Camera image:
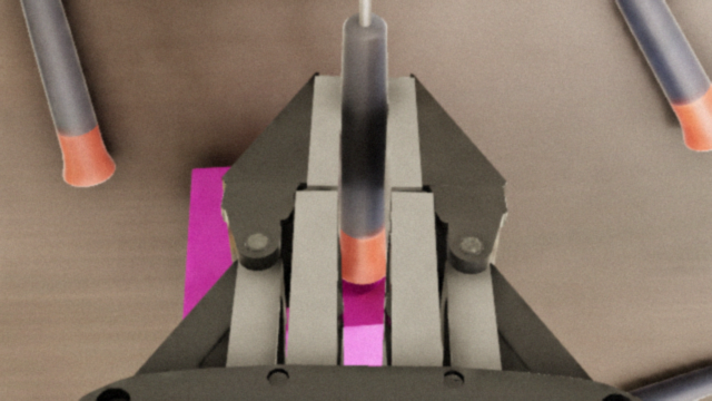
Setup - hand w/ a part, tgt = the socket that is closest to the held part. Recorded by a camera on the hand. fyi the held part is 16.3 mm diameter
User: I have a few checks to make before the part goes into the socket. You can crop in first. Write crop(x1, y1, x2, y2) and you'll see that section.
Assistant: crop(160, 20, 500, 360)
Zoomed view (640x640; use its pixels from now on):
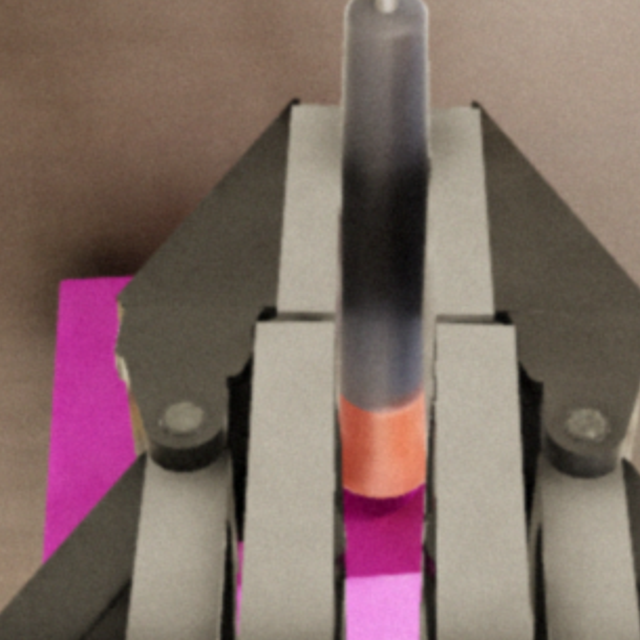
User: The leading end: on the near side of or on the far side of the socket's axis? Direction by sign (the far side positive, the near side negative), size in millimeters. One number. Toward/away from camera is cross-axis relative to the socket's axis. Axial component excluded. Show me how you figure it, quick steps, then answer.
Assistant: Leading end at (380, 454), socket at (357, 476)
Gap along the axis ≈ 3.9 mm
Pushed straight in, it lands at (380, 474)
Its miss has a component of 2.3 px to the far side
Scale that way ≈ 4.76 px/mm
Offset = 2.3 / 4.76 = 0.5 mm
=> +0.5
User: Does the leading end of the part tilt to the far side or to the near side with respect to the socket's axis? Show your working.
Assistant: Leading end at (380, 454)
50 mm back along its center line: (384, 205)
If it were straight, that would be at (388, 160)
The difference has a component of 39.4 px to the near side
At about 4.49 px/mm, that's 39.4 / 4.49 = 8.8 mm
Its tail end leans asin(8.8 / 50) = 10° that way, so its leading end points to the far side
=> Far side
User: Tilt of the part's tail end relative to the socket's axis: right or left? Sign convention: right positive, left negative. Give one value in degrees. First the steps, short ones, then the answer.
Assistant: Leading end at (380, 454)
50 mm back along its center line: (384, 205)
If it were straight, that would be at (388, 160)
The difference has a component of 3.6 px left
At about 8.14 px/mm, that's 3.6 / 8.14 = 0.4 mm
Its tail end leans asin(0.4 / 50) = 0° that way
=> 0
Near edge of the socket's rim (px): (356, 520)
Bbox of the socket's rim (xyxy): [295, 434, 419, 520]
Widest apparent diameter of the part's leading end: 114 px
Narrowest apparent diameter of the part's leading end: 90 px
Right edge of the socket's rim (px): (419, 477)
